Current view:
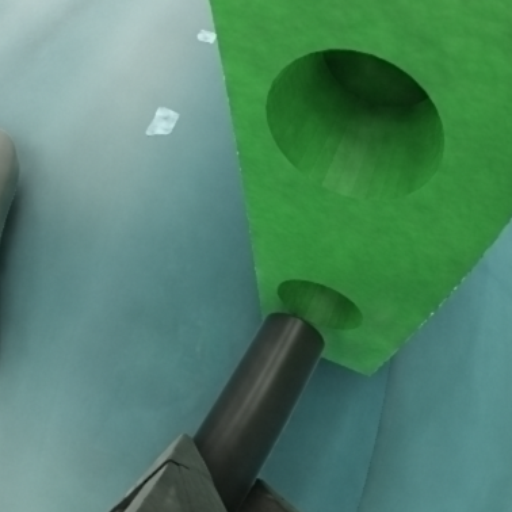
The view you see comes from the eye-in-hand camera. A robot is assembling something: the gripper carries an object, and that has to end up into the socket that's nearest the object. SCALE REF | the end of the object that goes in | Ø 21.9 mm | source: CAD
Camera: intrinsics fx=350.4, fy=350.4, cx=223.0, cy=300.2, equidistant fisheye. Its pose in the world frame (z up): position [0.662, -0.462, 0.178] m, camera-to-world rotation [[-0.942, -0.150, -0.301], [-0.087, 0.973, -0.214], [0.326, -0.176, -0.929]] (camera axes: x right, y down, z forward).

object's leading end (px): [295, 332]
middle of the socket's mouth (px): [319, 306]
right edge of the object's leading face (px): [325, 347]
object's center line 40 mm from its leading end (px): [234, 441]
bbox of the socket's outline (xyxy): [277, 279, 362, 329]
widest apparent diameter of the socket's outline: 92 px
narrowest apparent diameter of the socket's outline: 39 px
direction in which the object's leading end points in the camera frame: [0.50, -0.76, 0.42]
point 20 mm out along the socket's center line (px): [293, 366]
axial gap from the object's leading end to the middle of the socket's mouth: 6 mm
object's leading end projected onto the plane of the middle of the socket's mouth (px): [302, 316]
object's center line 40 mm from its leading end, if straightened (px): [241, 445]

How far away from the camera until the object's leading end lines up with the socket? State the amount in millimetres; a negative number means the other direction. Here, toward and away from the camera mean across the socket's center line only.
-13

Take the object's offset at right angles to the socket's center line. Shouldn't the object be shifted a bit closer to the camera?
Yes

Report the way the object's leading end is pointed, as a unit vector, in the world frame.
[-0.49, -0.87, -0.09]

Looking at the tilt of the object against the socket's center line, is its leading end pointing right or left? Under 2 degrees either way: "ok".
right

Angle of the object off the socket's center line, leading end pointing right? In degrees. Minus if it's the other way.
3

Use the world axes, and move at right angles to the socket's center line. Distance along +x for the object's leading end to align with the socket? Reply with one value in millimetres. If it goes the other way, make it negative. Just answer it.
2

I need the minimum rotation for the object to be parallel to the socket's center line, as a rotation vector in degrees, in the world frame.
[-5, 2, 6]

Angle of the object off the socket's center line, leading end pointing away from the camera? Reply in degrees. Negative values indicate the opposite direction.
7

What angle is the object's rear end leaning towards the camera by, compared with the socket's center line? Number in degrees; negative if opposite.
7

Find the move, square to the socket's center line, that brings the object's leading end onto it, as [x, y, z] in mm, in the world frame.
[2.0, -0.8, 13.0]

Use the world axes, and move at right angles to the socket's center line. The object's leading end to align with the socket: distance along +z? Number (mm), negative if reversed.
13
